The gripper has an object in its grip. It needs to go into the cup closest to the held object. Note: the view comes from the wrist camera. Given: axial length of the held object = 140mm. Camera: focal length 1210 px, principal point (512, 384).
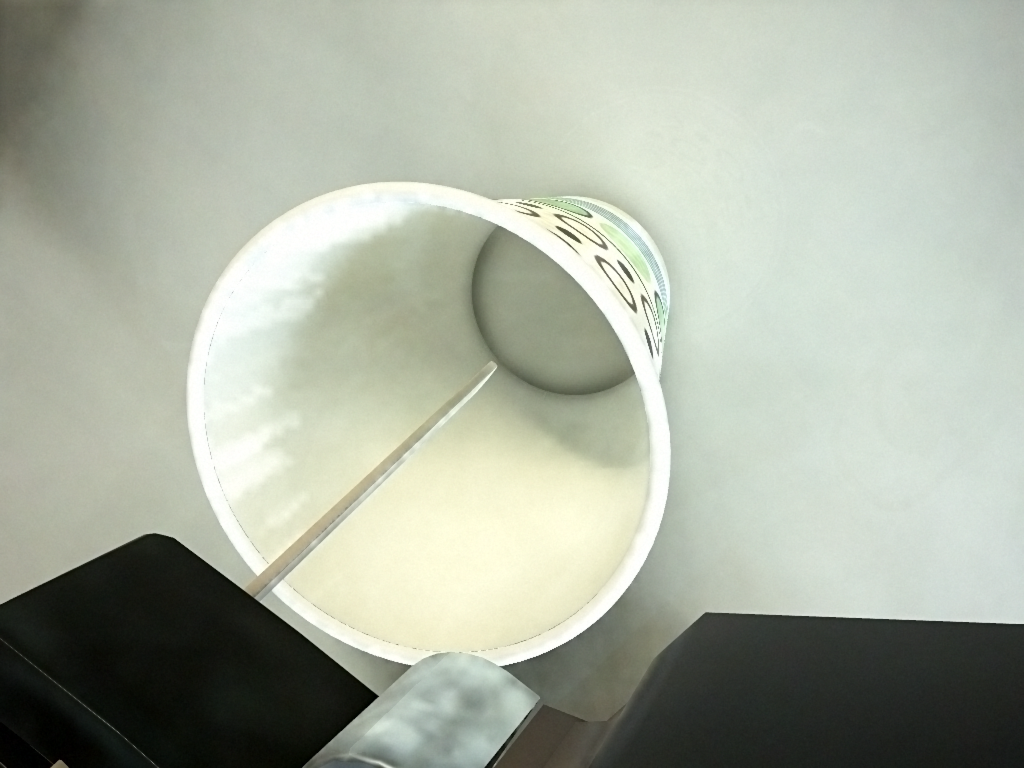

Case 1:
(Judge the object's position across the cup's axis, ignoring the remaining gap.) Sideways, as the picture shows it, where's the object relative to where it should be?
Too far right

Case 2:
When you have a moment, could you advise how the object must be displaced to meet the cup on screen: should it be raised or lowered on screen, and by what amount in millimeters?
Lowered, 15.5 mm

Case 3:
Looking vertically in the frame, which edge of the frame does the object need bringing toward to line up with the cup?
The bottom edge
